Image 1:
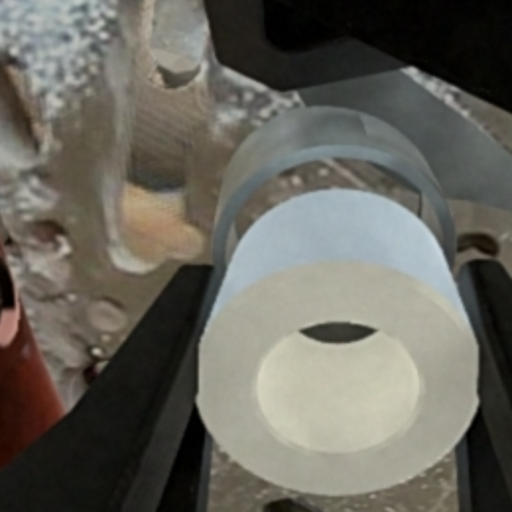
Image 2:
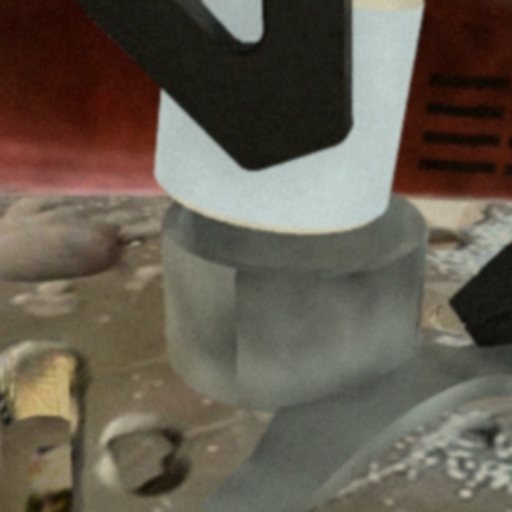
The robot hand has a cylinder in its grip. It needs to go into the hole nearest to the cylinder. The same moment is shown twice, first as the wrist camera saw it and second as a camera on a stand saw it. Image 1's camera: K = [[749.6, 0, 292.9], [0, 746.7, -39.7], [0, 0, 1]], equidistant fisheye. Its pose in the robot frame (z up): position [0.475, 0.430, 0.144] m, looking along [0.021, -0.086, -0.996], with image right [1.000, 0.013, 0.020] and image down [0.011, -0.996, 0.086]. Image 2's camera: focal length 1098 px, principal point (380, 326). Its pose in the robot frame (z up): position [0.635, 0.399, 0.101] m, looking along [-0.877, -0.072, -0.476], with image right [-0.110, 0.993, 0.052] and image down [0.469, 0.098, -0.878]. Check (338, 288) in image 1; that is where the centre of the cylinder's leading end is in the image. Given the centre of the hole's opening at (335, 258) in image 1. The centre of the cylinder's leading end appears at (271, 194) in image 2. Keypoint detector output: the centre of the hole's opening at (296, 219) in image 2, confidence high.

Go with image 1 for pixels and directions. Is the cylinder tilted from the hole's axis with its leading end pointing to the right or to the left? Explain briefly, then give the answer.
Leading end at (338, 288)
30 mm back along its center line: (338, 384)
If it were straight, that would be at (355, 405)
The difference has a component of 14.3 px to the left
At about 8.3 px/mm, that's 14.3 / 8.3 = 1.7 mm
Its back end leans asin(1.7 / 30) = 3° that way, so its leading end points to the right
Final answer: Right

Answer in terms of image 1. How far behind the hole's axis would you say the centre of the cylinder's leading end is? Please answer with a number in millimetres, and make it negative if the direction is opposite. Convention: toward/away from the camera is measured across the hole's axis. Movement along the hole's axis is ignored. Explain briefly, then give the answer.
Image 1: leading end at (338, 288), hole at (335, 258)
Image 2: leading end at (271, 194), hole at (296, 219)
Let g be the gap along the axis, d the offset away from image 1's camera, and s the offset to the right in image 1
s ≈ -0.3 mm
In image 1 it looks 5.0 mm out along the axis: 0.47 g + 0.88 d = 5.0
In image 2 it looks 3.5 mm out along the axis: 0.92 g - 0.39 s = 3.5
Solving: g = 3.7 mm, d = 3.7 mm
Final answer: 3.7

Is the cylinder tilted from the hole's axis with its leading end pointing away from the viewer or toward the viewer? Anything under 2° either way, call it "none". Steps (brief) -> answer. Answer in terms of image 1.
Leading end at (338, 288)
30 mm back along its center line: (338, 384)
If it were straight, that would be at (355, 405)
The difference has a component of 21.8 px toward the viewer
At about 6.1 px/mm, that's 21.8 / 6.1 = 3.6 mm
Its back end leans asin(3.6 / 30) = 7° that way, so its leading end points away from the viewer
Final answer: Away
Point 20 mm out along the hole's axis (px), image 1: (345, 323)
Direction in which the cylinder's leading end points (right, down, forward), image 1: [0.06, 0.02, 1.00]
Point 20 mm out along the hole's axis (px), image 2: (298, 88)
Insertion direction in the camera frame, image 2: [-0.05, 0.88, 0.48]
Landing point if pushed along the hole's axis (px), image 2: (271, 217)
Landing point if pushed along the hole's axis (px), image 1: (336, 277)
